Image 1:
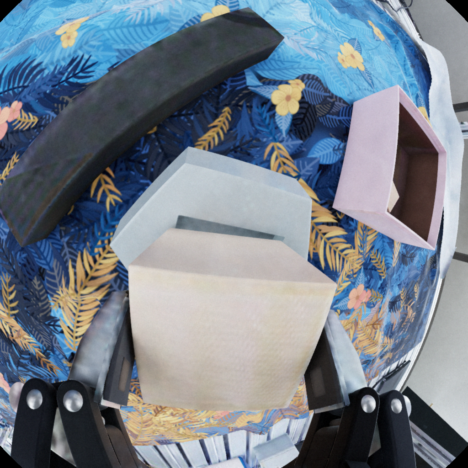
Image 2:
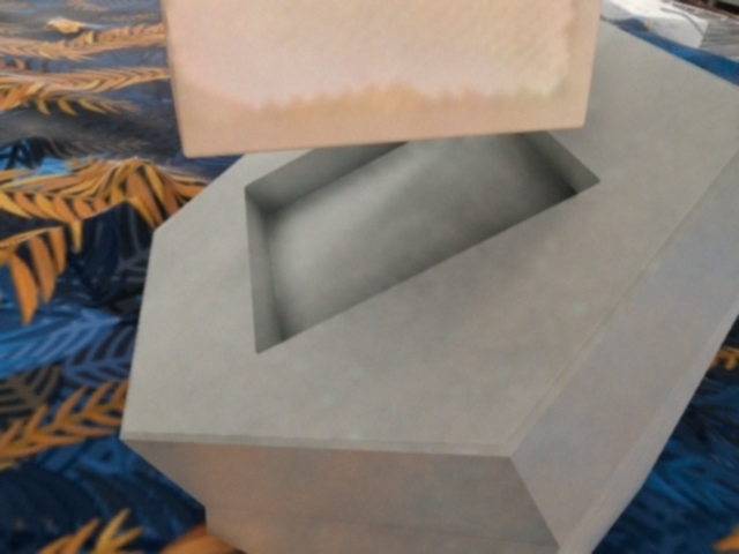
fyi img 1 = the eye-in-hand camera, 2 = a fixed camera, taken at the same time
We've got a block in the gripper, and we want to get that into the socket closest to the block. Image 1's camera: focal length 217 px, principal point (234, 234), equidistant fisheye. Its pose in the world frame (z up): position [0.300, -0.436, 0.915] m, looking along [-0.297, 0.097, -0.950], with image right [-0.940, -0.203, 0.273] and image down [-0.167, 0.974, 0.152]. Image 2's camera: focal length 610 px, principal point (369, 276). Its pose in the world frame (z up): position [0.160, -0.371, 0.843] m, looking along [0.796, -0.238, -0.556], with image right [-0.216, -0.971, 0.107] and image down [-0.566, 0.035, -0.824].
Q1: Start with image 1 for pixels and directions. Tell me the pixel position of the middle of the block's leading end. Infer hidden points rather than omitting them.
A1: (219, 287)
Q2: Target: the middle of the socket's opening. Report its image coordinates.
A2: (218, 265)
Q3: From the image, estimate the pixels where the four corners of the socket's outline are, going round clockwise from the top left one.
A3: (178, 214), (285, 237), (245, 297), (163, 287)
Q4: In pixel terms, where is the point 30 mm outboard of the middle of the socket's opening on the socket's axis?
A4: (223, 308)
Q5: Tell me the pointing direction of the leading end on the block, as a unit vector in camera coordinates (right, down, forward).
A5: [-0.10, -0.19, 0.98]
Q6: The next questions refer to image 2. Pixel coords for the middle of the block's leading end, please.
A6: (347, 107)
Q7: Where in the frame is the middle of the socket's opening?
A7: (382, 184)
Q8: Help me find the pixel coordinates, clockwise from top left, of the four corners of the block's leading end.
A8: (172, 91), (434, 78), (585, 128), (184, 159)
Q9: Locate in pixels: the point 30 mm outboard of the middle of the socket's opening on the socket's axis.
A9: (310, 47)
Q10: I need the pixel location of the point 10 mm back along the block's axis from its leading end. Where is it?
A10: (345, 49)
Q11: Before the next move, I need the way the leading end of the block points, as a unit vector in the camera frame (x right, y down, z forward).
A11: [0.00, 0.90, 0.43]
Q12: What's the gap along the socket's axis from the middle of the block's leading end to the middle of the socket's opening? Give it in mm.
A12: 17.2 mm
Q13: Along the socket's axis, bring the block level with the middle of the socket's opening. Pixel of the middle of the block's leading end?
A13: (384, 180)
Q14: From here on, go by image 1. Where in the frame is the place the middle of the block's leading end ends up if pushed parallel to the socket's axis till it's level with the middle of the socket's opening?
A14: (217, 264)
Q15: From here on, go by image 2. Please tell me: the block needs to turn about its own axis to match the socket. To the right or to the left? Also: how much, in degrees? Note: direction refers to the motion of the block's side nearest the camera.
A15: 9° left
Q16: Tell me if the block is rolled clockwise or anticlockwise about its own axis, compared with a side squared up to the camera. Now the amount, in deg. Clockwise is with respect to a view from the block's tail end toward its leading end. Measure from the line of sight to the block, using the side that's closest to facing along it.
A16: 16° anticlockwise
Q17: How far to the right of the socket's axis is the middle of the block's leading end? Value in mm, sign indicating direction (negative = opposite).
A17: 0.8
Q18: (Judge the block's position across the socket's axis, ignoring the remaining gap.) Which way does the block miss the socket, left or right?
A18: right
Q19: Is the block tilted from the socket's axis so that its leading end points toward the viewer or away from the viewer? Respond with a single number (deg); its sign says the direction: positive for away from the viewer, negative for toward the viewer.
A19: -11
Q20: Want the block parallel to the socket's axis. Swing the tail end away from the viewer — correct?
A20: no
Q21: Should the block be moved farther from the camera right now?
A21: No
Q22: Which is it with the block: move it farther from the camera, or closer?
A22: Move it closer to the camera, 1.1 mm.
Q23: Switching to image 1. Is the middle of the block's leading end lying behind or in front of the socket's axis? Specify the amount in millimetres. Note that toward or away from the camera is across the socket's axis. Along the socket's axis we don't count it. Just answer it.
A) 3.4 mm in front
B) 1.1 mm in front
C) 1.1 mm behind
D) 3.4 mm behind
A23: B
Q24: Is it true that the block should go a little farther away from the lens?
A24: Yes
